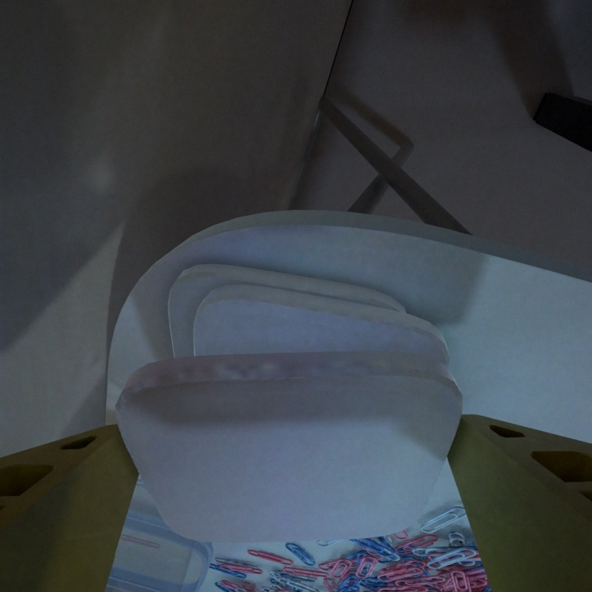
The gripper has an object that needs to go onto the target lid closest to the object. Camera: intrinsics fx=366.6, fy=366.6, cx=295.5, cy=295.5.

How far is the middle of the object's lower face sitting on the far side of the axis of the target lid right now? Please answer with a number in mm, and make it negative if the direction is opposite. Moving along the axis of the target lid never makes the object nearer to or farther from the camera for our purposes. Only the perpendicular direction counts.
-6.7
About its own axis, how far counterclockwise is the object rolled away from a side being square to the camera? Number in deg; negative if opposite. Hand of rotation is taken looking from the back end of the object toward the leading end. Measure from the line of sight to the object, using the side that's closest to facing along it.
0
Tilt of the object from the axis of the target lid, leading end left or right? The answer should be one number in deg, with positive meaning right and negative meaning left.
-10
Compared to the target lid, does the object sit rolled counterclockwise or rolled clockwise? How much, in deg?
Counterclockwise, 7 deg
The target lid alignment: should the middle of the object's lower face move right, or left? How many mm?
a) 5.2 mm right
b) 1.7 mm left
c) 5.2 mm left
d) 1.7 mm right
d
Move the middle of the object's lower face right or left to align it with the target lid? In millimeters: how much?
Right, 1.7 mm
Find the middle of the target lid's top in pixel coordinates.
(307, 400)
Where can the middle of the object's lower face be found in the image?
(292, 457)
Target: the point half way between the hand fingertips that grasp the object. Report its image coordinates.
(291, 434)
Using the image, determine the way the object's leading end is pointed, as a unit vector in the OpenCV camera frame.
[-0.02, -0.58, 0.81]
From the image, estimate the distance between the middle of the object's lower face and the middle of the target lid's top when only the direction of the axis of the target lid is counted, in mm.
25.1 mm
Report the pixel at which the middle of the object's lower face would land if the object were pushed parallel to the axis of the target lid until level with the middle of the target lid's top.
(304, 387)
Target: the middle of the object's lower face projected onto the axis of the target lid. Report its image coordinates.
(295, 470)
